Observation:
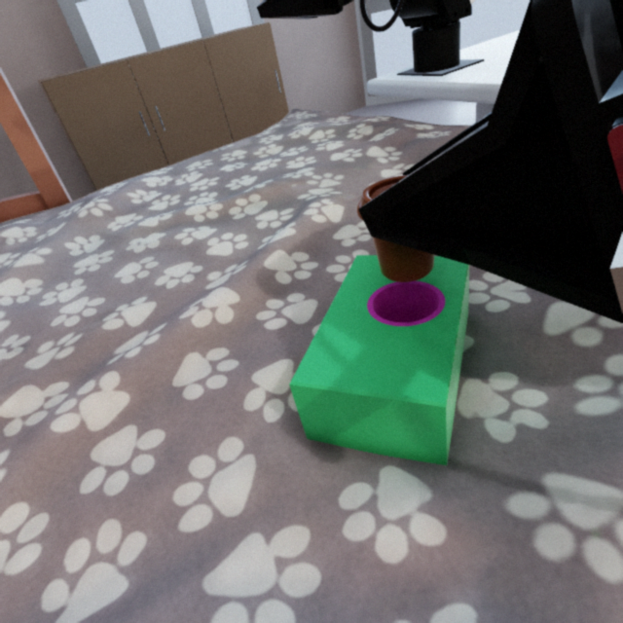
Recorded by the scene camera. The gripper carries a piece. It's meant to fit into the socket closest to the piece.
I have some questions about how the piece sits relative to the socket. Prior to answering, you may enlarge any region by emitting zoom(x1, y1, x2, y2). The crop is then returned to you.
zoom(340, 190, 480, 330)
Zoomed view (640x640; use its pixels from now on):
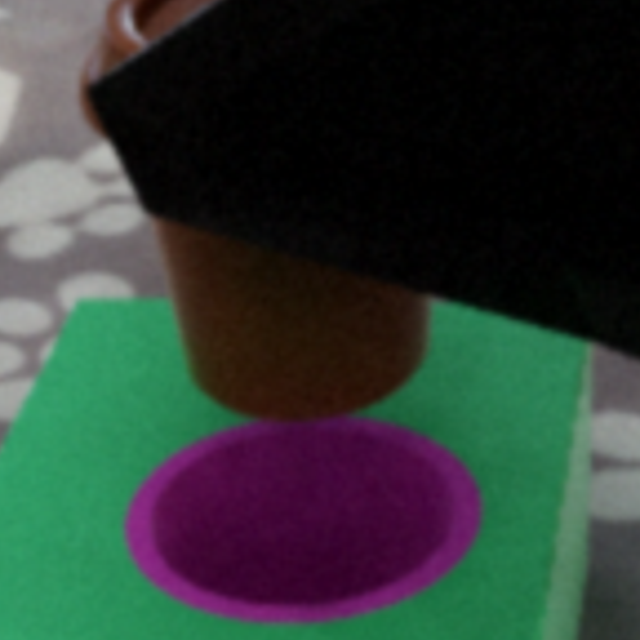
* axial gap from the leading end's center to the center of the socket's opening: 8 mm
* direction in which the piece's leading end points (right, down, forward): [0.21, 0.80, 0.56]
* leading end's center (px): (307, 365)
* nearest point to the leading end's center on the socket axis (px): (293, 433)
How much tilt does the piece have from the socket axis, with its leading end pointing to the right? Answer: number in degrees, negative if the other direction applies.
1
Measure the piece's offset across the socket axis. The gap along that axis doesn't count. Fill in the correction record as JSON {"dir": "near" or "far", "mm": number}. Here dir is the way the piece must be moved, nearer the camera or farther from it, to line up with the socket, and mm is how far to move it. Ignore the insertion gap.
{"dir": "near", "mm": 10}
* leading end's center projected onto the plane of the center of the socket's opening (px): (313, 442)
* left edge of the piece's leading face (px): (188, 378)
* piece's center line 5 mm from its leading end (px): (302, 313)
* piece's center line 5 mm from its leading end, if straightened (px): (303, 314)
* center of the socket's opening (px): (299, 512)
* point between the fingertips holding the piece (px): (221, 78)
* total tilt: 2°
